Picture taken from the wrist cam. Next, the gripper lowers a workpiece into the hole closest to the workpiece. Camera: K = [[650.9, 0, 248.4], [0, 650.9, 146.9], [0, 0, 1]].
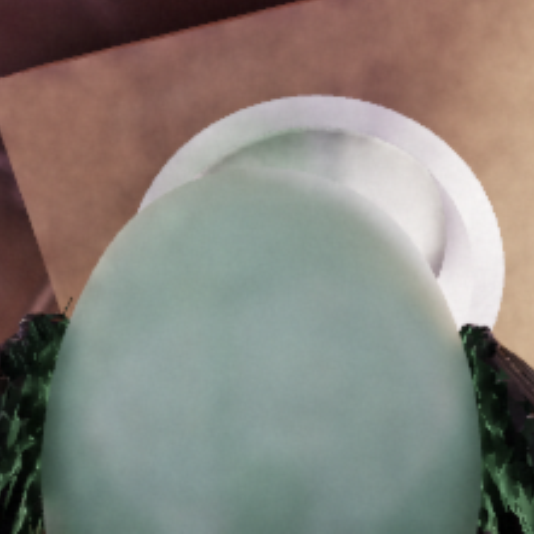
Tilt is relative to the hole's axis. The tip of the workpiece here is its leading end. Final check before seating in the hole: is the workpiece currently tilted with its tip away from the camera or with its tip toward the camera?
It is tilted with its tip 5° away from the camera.
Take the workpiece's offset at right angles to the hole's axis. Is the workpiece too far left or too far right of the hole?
left
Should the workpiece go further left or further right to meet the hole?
right
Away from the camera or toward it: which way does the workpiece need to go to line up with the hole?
away
